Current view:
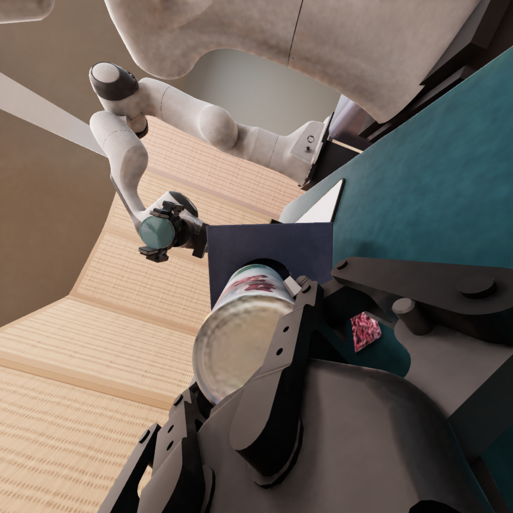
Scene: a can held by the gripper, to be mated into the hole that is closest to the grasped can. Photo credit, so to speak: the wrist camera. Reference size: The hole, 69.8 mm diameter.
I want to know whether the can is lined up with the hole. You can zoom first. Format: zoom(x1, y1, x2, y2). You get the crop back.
zoom(150, 210, 320, 380)
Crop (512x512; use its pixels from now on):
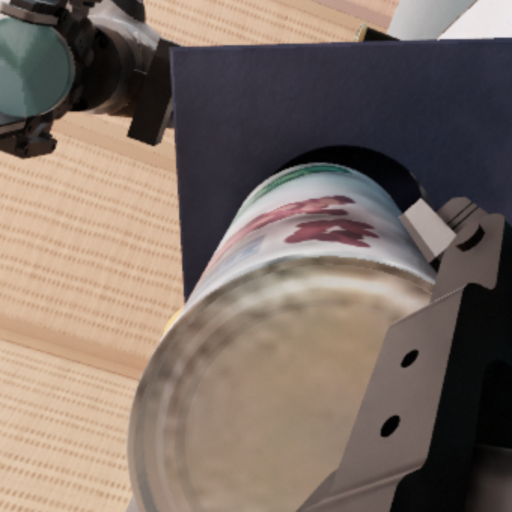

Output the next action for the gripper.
Shift the can 8.7 mm to the right and 2.8 mm nearer to the camera. Then slide it straight in.

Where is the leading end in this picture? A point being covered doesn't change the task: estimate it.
(319, 253)

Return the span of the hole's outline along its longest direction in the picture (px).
193 px

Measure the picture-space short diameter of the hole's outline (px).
187 px

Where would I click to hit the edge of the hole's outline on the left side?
(245, 251)

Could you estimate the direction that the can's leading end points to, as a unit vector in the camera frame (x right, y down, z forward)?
[-0.01, -0.09, 1.00]

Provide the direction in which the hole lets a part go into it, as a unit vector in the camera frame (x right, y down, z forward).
[-0.02, -0.12, 0.99]

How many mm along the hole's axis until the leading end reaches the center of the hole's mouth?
2.2 mm

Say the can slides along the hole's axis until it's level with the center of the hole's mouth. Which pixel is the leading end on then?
(319, 251)

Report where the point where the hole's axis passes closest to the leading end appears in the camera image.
(342, 243)
